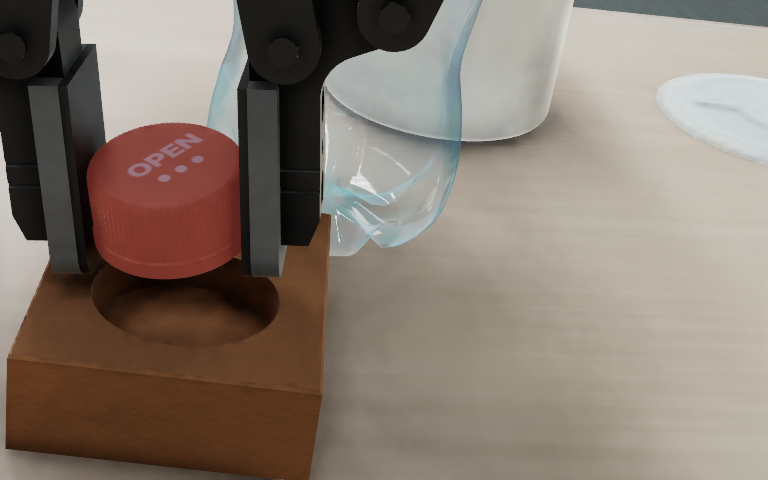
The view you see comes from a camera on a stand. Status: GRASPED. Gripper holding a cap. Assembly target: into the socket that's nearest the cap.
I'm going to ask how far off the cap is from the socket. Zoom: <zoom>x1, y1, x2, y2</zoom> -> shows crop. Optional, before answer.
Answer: <zoom>0, 20, 420, 440</zoom>
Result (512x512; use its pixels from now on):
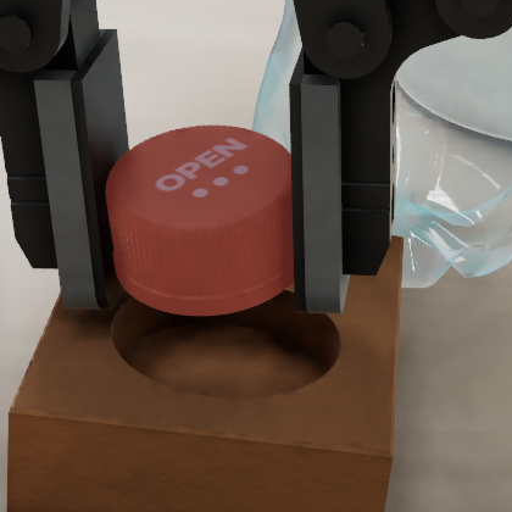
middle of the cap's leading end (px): (211, 255)
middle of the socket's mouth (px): (227, 334)
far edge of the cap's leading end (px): (215, 198)
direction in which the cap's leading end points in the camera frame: [-0.01, 0.78, 0.62]
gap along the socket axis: 11 mm
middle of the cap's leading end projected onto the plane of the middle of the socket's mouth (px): (206, 318)
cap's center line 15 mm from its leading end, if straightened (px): (219, 166)

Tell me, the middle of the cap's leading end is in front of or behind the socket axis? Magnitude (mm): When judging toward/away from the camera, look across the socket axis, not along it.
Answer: behind, 4 mm

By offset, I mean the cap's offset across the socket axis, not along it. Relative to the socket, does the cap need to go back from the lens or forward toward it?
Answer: Forward toward the lens, 4 mm.

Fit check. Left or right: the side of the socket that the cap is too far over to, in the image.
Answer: Left

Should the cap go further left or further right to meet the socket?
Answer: right

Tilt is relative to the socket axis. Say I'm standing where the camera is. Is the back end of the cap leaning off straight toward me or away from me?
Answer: Toward

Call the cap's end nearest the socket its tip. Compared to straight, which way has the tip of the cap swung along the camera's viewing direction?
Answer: Away from the camera

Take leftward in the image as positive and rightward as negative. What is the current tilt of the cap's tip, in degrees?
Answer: -9°
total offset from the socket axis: 5 mm
